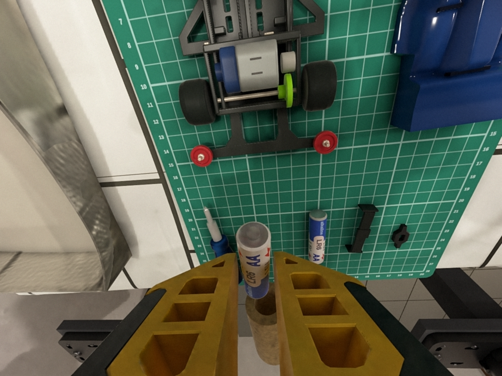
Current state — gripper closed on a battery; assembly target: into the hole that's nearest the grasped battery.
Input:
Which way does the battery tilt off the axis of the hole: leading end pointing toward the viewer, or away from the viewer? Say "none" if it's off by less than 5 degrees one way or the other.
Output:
away

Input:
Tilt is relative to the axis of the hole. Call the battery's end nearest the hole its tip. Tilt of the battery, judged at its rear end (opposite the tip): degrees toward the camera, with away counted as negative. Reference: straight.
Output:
14°

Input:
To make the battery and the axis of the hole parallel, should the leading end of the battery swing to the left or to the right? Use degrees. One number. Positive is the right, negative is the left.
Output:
3

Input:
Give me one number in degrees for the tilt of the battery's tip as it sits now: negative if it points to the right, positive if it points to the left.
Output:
+3°
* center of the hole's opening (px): (267, 301)
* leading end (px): (256, 286)
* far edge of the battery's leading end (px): (255, 274)
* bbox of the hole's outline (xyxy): [254, 289, 280, 315]
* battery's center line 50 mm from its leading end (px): (253, 233)

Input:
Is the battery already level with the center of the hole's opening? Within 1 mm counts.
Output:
no
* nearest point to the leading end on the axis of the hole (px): (264, 284)
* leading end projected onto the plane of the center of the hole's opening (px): (260, 304)
